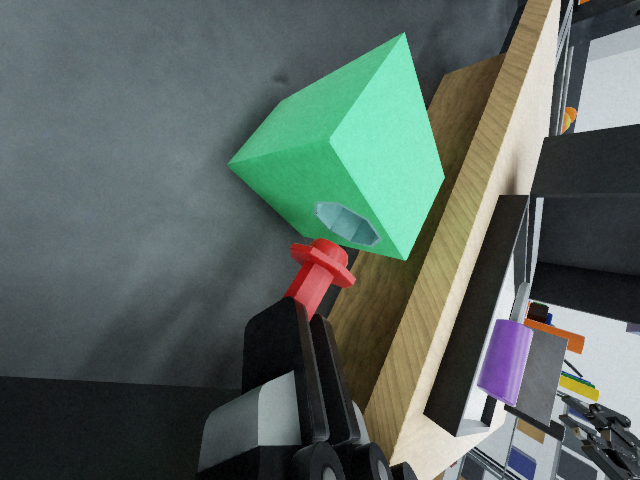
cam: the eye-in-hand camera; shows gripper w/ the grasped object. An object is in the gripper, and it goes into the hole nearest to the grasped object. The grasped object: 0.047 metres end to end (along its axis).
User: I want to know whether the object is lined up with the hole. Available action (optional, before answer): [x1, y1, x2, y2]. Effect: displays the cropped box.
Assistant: [280, 170, 430, 320]
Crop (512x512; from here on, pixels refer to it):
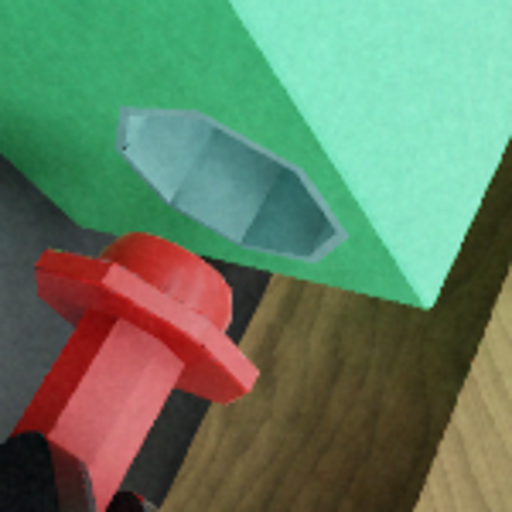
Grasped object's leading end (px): [176, 268]
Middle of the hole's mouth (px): [223, 189]
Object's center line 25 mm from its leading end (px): [71, 448]
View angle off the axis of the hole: 67.3 degrees
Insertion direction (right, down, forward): [0.50, -0.82, 0.28]
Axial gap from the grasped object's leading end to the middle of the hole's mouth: 13.5 mm
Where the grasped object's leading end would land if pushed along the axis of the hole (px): [226, 181]
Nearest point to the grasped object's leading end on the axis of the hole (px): [173, 273]
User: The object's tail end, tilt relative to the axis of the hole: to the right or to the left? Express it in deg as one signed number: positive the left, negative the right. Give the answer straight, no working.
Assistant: 0.0
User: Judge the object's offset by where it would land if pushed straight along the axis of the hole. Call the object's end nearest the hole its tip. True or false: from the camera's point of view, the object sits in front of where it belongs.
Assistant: True
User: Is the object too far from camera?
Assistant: No
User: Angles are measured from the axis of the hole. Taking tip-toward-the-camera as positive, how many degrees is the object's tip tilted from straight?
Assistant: -3.4 degrees
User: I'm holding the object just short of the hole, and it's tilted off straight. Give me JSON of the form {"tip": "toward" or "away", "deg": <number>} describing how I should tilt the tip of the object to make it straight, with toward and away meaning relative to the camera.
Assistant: {"tip": "toward", "deg": 3.4}
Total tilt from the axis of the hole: 3.4 degrees
